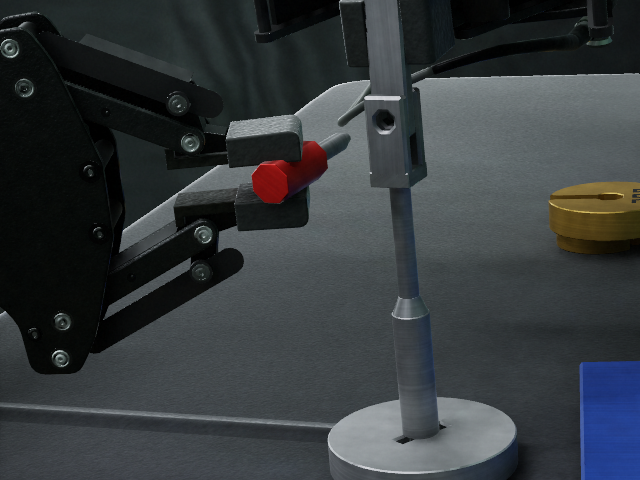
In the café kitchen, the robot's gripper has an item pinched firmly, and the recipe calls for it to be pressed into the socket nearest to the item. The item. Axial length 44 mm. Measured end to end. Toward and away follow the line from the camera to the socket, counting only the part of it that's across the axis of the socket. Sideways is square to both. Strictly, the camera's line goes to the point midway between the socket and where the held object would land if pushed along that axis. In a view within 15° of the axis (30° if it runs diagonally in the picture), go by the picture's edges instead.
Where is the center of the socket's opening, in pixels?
[384, 121]

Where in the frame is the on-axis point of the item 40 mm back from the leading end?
[276, 179]

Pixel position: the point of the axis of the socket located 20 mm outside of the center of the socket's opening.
[351, 139]

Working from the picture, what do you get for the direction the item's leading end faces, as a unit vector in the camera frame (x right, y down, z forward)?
[0.44, -0.31, 0.84]

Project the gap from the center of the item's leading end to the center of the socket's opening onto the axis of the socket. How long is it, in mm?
16.9 mm

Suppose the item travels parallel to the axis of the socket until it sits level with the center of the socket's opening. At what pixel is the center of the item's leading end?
[373, 122]

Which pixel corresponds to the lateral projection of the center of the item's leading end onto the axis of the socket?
[357, 136]

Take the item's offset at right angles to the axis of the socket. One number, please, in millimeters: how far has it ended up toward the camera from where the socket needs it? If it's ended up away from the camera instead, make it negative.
-3.0 mm

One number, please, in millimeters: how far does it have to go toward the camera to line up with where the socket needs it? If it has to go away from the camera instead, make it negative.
+3.0 mm

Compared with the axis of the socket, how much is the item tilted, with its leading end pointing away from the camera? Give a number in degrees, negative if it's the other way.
1

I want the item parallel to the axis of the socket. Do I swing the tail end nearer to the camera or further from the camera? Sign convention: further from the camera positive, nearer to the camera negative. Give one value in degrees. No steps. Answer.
1
